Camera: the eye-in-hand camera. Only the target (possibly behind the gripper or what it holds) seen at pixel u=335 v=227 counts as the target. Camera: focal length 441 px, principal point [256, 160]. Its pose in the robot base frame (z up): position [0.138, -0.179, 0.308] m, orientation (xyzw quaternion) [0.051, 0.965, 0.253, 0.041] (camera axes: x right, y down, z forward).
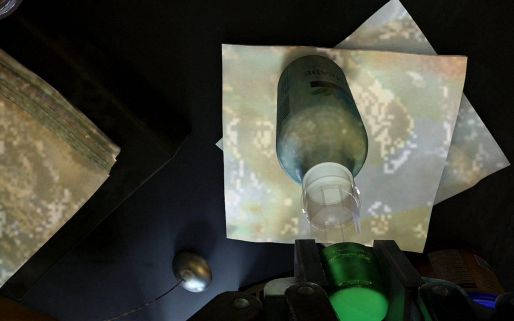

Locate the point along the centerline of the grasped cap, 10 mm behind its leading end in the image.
[348, 287]
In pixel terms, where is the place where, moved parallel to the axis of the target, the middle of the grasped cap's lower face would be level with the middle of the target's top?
[339, 242]
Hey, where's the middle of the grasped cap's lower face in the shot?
[343, 266]
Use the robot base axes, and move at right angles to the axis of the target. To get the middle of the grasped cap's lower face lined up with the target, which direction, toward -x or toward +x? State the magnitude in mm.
+x, 1.3 mm
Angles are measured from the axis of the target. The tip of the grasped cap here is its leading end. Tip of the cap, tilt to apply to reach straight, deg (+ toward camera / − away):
-4°
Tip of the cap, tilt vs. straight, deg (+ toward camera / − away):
4°
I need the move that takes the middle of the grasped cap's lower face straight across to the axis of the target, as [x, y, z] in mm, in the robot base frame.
[1.3, -7.5, 0.0]
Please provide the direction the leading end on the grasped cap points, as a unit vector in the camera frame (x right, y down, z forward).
[-0.02, -0.54, 0.84]
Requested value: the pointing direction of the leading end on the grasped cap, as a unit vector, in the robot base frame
[0.06, -0.06, -1.00]
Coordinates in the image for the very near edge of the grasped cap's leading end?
[339, 241]
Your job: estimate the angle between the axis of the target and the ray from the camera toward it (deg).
39°
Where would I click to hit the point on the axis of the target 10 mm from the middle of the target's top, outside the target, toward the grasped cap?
[338, 244]
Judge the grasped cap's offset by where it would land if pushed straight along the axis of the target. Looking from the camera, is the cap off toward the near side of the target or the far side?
Far side
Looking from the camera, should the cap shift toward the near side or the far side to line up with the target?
Near side
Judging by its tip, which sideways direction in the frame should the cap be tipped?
Right
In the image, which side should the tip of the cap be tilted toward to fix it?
Right
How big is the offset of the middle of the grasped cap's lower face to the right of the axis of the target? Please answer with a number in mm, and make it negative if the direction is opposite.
0.5
